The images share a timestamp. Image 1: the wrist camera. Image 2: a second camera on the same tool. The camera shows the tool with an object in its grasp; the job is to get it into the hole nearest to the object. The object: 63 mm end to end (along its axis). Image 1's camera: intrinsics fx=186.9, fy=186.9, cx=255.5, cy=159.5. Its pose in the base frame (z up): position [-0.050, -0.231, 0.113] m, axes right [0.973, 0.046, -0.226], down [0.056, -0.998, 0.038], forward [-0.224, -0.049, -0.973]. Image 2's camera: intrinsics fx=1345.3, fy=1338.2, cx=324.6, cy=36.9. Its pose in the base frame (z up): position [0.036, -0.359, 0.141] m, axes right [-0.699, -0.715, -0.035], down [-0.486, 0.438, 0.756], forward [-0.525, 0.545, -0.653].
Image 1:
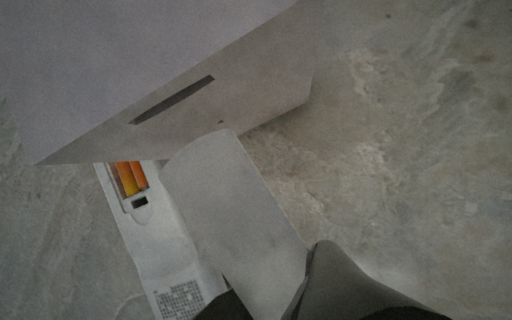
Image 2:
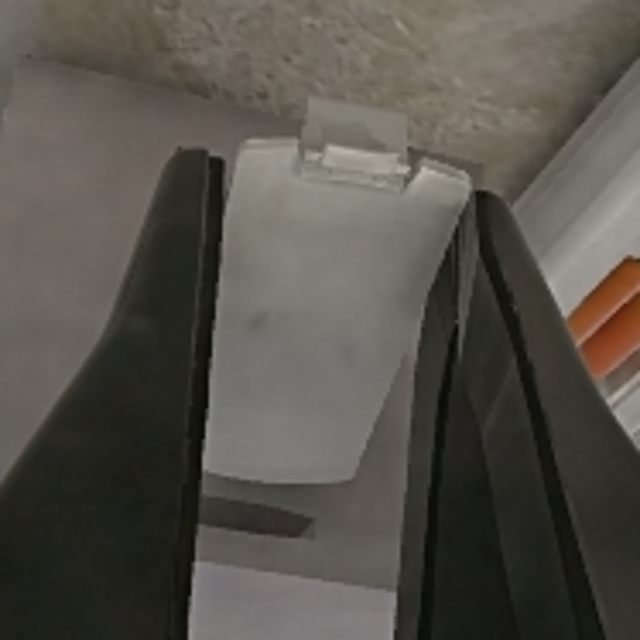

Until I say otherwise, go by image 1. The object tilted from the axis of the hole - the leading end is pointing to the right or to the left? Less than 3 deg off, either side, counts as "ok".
left

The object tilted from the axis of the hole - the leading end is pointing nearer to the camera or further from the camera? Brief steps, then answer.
If it were straight, the object would be seen about 75° from end-on
It's seen about 79° from end-on
Its tail end leans 79 - 75 = 4° further from the camera, so its leading end points nearer to the camera
So: nearer

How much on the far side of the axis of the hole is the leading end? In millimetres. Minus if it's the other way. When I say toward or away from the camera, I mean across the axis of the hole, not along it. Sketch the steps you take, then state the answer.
Image 1: leading end at (187, 145), hole at (170, 102)
Image 2: leading end at (257, 473), hole at (225, 513)
Let g be the gap along the axis, d the offset away from image 1's camera, and s the offset to the right in image 1
s ≈ 0.0 mm
In image 1 it looks 11.2 mm out along the axis: 0.89 g + 0.45 d = 11.2
In image 2 it looks 6.5 mm out along the axis: 0.43 g + 0.9 d - 0.04 s = 6.5
Solving: g = 11.8 mm, d = 1.6 mm
So: 1.6
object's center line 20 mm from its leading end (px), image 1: (228, 208)
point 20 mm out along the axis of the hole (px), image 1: (199, 173)
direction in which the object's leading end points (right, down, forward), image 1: [-0.54, -0.84, -0.06]
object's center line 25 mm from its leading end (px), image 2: (292, 362)
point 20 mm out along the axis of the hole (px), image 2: (269, 458)
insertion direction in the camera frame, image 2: [-0.33, 0.61, 0.72]
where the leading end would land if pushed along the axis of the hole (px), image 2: (232, 504)
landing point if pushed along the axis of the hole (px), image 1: (171, 105)

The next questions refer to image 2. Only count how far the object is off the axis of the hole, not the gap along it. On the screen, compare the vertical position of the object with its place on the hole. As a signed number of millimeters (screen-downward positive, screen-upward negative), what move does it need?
+1.4 mm

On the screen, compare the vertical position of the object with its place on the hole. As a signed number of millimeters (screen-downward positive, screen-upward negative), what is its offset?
-1.4 mm

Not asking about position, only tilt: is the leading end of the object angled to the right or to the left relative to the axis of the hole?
right
